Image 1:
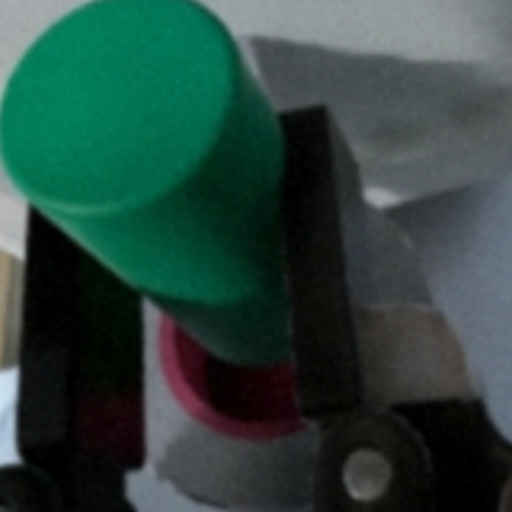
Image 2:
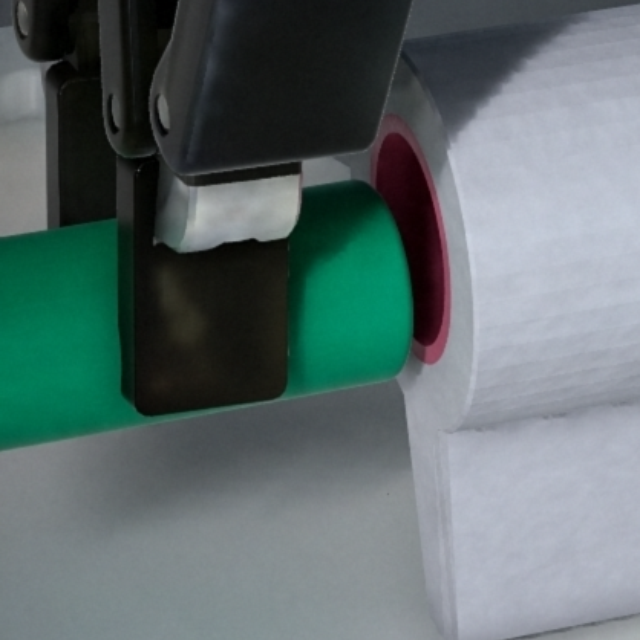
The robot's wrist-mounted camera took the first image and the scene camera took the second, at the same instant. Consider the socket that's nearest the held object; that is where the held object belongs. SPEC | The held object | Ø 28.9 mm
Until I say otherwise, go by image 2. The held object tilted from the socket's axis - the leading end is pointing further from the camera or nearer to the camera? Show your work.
If it were straight, the held object would be seen about 74° from end-on
It's seen about 70° from end-on
Its tail end leans 74 - 70 = 4° nearer to the camera, so its leading end points further from the camera
Answer: Further
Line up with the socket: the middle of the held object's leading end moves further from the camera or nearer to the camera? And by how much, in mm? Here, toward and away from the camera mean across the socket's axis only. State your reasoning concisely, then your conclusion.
Image 2: leading end at (378, 278), socket at (409, 239)
Image 1: leading end at (266, 279), socket at (263, 325)
Let g be the gap along the axis, d the offset away from image 2's camera, and s the offset downward in image 2
s ≈ 4.7 mm
In image 2 it looks 5.3 mm out along the axis: 0.96 g + 0.28 d = 5.3
In image 1 it looks 4.5 mm across the axis (right is positive): 1.0 d + 0.08 s = 4.5
Solving: g = 4.3 mm, d = 4.1 mm
Answer: Nearer, 4.1 mm
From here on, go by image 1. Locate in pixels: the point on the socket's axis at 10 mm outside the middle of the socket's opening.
(249, 304)
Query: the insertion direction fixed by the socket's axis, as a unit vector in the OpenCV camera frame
[0.18, 0.55, 0.82]
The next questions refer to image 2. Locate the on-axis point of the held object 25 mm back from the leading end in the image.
(210, 307)
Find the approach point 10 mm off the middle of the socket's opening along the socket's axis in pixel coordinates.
(341, 250)
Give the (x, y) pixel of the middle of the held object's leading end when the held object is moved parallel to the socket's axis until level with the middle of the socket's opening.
(407, 273)
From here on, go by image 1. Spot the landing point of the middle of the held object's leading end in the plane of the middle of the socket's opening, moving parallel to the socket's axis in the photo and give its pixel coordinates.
(272, 288)
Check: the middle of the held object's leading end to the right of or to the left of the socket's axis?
Right
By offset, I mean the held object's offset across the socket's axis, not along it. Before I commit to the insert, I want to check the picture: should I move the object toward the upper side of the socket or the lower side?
Move it toward the lower side in the picture.
